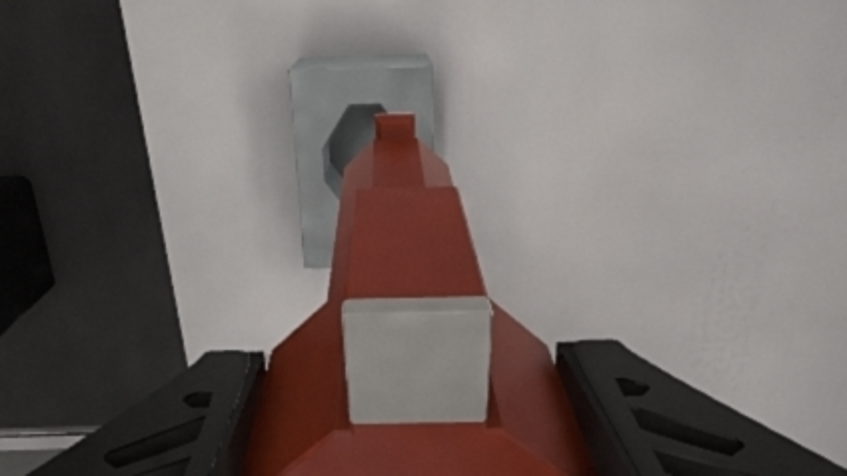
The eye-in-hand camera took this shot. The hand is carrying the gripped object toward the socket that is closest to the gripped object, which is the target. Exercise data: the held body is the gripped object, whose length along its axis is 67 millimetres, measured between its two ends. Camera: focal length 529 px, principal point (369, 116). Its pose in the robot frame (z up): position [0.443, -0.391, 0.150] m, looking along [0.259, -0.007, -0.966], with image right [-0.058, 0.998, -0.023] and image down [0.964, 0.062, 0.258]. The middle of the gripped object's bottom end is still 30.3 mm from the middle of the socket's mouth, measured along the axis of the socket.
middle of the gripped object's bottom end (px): (396, 177)
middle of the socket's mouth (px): (367, 163)
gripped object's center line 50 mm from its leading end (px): (409, 387)
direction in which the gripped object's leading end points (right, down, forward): [0.02, -0.37, 0.93]
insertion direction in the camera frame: [0.02, -0.26, 0.97]
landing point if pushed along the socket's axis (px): (393, 133)
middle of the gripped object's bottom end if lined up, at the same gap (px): (363, 214)
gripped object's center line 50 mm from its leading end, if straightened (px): (407, 346)
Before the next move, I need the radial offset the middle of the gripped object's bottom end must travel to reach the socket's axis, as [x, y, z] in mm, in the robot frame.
[8.5, -6.2, 0.0]
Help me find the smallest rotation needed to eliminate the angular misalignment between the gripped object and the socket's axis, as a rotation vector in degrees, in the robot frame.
[1, -7, 0]
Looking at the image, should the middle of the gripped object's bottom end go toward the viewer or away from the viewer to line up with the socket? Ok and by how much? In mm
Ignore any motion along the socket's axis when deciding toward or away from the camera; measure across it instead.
away, 8 mm
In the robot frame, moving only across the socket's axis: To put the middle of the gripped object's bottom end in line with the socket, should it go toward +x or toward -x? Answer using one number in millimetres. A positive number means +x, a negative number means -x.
+8
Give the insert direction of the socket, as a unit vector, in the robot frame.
[0.00, 0.00, -1.00]
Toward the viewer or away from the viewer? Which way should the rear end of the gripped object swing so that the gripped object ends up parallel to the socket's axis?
toward
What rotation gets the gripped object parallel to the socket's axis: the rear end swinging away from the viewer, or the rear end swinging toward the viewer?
toward
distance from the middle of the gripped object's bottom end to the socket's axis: 11 mm
